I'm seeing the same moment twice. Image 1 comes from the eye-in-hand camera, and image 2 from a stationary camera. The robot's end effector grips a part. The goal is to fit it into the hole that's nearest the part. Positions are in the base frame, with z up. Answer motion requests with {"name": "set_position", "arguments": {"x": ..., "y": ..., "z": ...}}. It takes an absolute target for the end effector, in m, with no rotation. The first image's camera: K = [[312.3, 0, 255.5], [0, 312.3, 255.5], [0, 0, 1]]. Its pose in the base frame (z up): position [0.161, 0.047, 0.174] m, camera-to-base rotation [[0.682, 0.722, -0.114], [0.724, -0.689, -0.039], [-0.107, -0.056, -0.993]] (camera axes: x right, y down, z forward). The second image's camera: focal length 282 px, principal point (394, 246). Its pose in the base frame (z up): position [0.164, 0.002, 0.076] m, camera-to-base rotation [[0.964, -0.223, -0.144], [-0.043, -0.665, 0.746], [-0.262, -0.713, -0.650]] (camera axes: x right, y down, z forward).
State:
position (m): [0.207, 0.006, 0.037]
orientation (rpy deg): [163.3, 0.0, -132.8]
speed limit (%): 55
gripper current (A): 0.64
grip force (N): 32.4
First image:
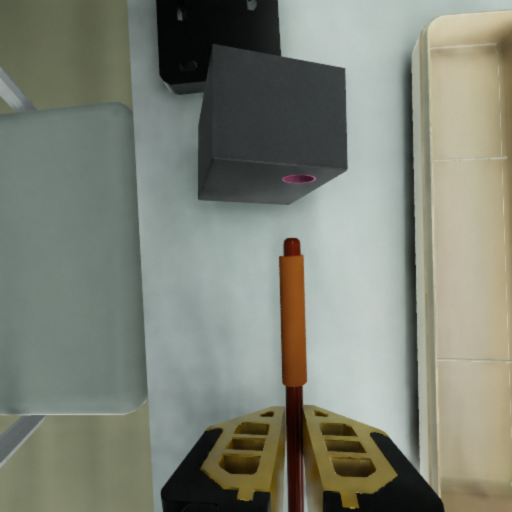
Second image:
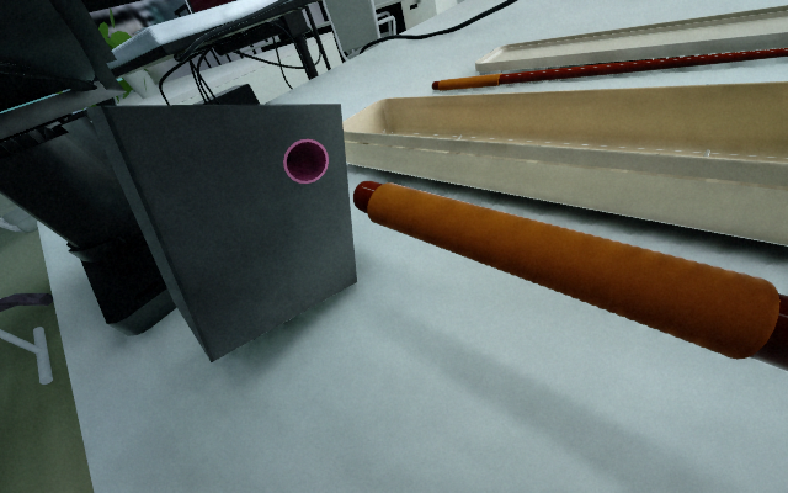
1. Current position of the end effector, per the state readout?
[0.207, 0.006, 0.037]

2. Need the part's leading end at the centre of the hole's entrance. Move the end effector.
{"name": "set_position", "arguments": {"x": 0.192, "y": 0.024, "z": 0.041}}
